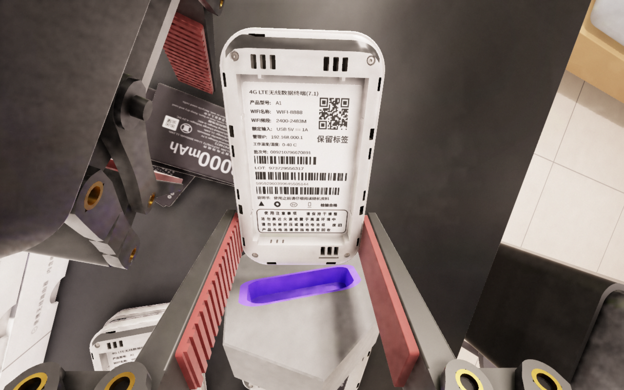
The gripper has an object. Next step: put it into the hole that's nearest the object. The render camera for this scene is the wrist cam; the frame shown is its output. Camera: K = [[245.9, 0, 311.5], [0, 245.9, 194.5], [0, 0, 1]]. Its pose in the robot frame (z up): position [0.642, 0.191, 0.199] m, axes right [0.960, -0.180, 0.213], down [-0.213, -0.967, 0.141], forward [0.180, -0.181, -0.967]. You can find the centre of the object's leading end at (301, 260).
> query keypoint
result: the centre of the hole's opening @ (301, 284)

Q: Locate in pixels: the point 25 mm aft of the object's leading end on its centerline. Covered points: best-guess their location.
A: (301, 222)

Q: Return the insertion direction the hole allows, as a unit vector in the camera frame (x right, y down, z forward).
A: [-0.03, 0.83, 0.56]

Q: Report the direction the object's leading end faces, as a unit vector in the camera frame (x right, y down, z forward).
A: [-0.03, 0.90, 0.45]

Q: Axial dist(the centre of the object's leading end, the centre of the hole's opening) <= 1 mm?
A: No

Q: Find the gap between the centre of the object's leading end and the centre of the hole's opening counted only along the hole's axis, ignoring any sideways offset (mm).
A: 18.1

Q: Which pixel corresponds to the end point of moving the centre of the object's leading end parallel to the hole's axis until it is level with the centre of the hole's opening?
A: (301, 280)

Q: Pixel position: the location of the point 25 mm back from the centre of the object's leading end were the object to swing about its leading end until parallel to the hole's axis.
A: (301, 226)

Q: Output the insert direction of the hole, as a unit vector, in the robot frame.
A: [-0.10, -0.90, -0.43]

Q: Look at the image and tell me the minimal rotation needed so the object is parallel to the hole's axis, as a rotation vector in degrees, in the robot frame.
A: [7, -2, 2]

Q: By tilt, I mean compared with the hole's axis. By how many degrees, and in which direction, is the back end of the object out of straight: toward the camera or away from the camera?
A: 8°, away from the camera

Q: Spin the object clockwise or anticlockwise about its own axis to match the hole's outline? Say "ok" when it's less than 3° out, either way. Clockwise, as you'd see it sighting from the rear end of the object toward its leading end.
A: Anticlockwise

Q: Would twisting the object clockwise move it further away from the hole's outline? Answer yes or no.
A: Yes

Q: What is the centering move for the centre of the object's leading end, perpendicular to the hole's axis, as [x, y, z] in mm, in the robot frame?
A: [-0.6, -1.1, 2.5]

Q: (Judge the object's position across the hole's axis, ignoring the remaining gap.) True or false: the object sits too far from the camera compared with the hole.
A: True

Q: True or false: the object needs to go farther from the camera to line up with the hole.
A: False

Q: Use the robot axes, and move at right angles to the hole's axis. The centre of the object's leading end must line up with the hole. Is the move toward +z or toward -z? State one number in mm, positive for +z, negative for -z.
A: 2.5
